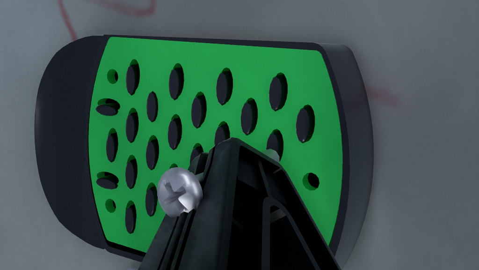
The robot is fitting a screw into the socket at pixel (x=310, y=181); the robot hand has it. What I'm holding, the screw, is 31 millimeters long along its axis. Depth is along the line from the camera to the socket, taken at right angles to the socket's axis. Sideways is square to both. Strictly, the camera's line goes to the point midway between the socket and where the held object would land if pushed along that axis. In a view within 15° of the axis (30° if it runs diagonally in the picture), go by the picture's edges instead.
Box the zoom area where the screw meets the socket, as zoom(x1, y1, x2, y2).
zoom(170, 20, 420, 270)
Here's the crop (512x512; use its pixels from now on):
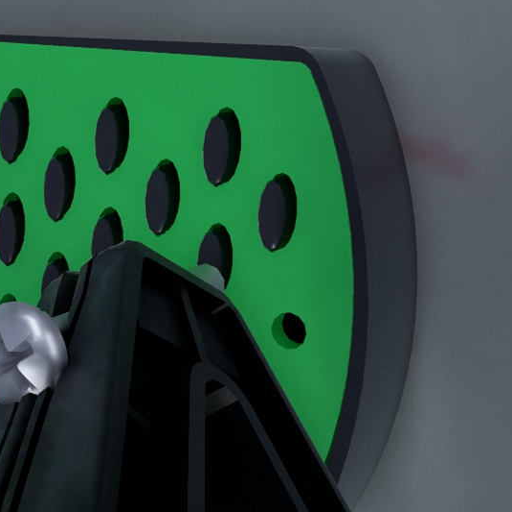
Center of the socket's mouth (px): (288, 330)

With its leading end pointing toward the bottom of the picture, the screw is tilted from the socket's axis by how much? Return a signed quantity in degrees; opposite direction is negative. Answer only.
-1

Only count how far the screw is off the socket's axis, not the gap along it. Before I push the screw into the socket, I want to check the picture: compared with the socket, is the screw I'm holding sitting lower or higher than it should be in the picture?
higher
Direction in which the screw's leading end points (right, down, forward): [0.49, -0.14, 0.86]

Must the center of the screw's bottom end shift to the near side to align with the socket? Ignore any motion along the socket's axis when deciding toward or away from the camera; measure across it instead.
No

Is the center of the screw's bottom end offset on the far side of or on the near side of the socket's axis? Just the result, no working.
Near side
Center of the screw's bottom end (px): (206, 284)

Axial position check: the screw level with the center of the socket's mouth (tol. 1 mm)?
No
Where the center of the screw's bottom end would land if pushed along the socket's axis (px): (309, 247)
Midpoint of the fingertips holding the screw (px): (126, 313)

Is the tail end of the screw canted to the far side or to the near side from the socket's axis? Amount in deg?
1° to the near side
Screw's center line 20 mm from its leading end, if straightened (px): (88, 325)
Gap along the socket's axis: 25.6 mm
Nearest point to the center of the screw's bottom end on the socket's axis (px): (183, 383)
